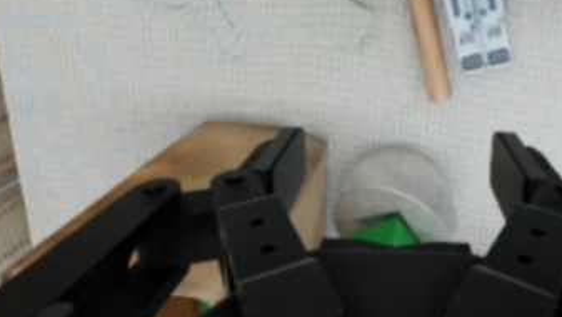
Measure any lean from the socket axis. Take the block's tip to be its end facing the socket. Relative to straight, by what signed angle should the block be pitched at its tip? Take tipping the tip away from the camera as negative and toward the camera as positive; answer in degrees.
+5°

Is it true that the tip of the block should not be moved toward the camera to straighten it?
No

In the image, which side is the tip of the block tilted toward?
Left
